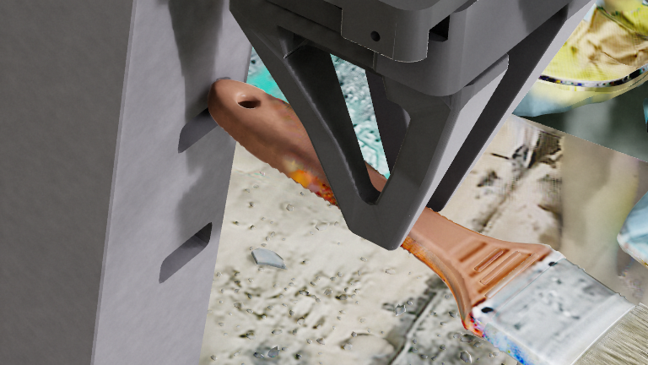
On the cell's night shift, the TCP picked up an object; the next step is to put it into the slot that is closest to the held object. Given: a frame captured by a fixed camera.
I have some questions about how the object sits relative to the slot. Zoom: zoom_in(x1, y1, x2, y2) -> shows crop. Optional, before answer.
zoom_in(150, 0, 350, 200)
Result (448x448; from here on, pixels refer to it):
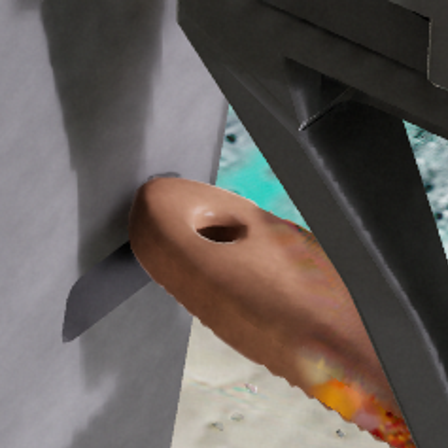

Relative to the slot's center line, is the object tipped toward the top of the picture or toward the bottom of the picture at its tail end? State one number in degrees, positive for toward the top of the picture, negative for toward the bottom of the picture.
-1

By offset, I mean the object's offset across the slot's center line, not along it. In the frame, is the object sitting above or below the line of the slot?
Above

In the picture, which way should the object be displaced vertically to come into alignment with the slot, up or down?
Down

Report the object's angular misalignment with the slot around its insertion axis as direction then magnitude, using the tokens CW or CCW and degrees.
CW 8

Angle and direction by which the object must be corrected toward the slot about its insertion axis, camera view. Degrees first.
8° counterclockwise

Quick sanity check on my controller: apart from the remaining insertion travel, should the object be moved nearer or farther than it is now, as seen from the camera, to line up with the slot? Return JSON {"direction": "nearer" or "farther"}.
{"direction": "farther"}

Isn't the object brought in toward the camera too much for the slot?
Yes
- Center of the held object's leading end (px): (139,199)
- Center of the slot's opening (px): (125,271)
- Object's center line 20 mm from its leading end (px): (270,285)
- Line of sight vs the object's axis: 67 degrees
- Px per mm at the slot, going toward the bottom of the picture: 8.3
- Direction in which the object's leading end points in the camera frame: [-0.79, -0.52, 0.33]
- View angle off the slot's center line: 66 degrees

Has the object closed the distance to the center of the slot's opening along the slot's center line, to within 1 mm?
Yes
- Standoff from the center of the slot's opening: 0.2 mm
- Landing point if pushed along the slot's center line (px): (137,198)
